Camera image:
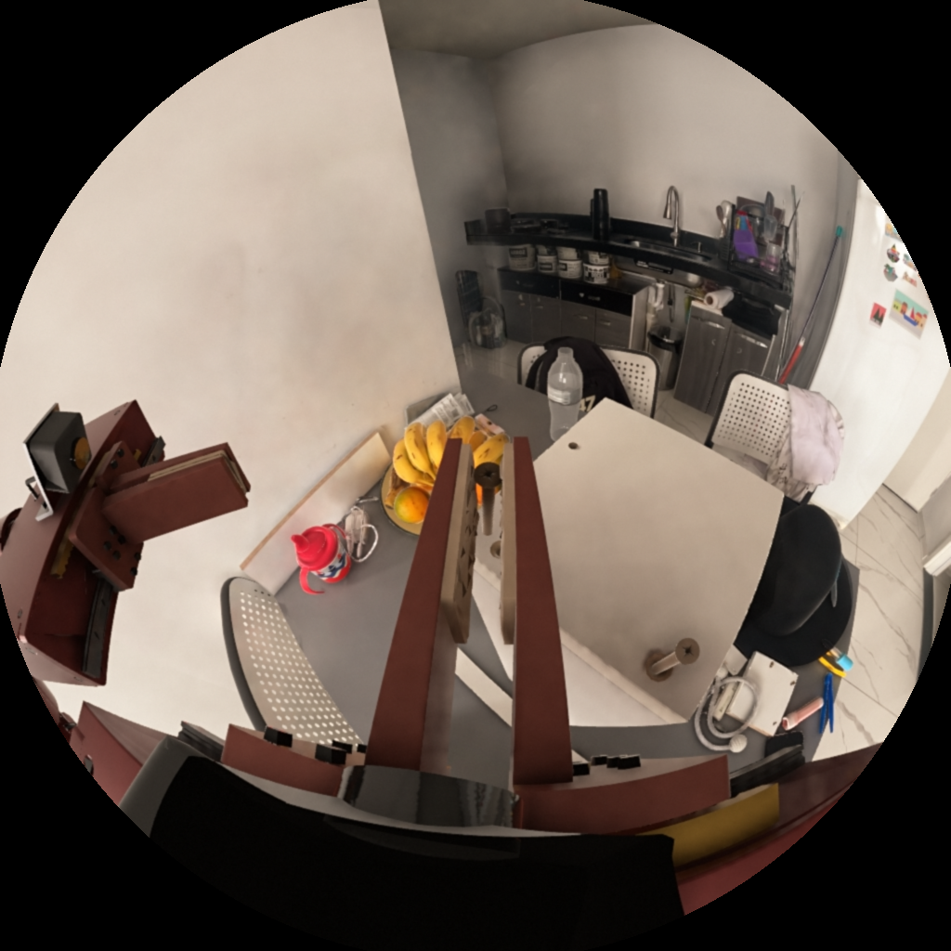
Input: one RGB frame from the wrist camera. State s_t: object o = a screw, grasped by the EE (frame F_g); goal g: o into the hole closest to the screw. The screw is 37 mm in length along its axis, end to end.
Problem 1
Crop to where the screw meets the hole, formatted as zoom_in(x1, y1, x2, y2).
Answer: zoom_in(400, 460, 560, 620)
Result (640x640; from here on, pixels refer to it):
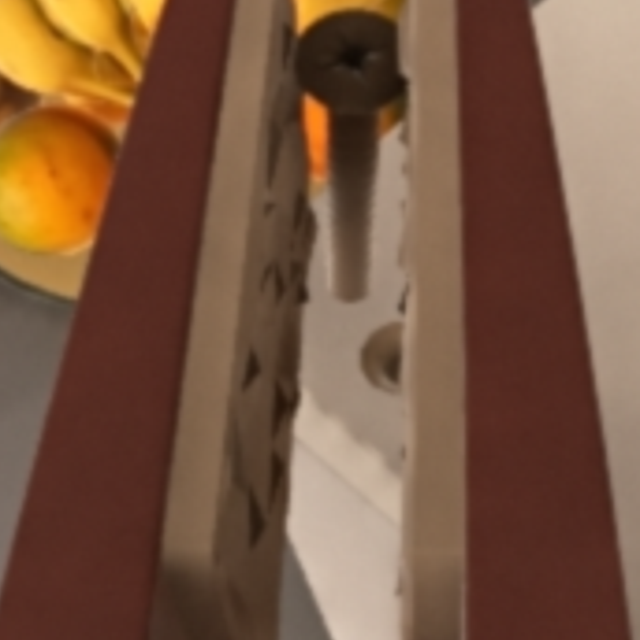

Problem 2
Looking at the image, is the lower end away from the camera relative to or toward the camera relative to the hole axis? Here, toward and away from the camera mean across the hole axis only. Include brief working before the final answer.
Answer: Lower end at (349, 306), hole at (401, 357)
Gap along the axis ≈ 13.2 mm
Pushed straight in, it lands at (366, 382)
Its miss has a component of 17.9 px toward the camera
Scale that way ≈ 9.55 px/mm
Offset = 17.9 / 9.55 = 1.9 mm
So: Toward

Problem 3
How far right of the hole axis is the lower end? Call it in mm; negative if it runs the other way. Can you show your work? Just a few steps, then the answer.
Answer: Lower end at (349, 306), hole at (401, 357)
Gap along the axis ≈ 13.2 mm
Pushed straight in, it lands at (366, 382)
Its miss has a component of 39.5 px left
Scale that way ≈ 11.13 px/mm
Offset = 39.5 / 11.13 = 3.5 mm
So: -3.5

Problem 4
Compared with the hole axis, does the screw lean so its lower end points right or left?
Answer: Left

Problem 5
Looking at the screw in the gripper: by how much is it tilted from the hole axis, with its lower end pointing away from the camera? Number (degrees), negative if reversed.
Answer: 9
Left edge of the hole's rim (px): (366, 364)
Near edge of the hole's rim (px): (408, 388)
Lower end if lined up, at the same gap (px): (388, 279)
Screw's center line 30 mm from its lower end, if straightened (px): (294, 62)
